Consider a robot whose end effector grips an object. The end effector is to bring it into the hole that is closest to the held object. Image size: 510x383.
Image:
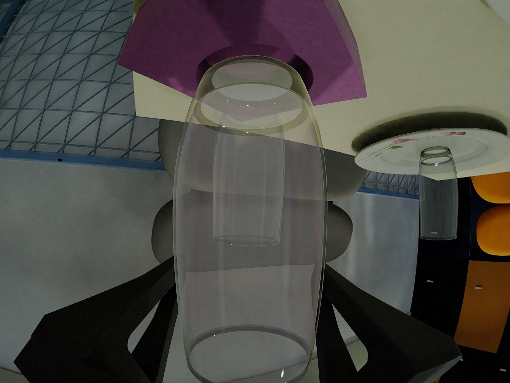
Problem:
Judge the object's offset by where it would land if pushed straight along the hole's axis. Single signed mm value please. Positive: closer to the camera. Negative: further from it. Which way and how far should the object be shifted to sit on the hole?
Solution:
-3.8

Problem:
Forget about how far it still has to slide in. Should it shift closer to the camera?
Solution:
No

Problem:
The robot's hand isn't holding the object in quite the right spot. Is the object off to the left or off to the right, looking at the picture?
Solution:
It's off to the left.
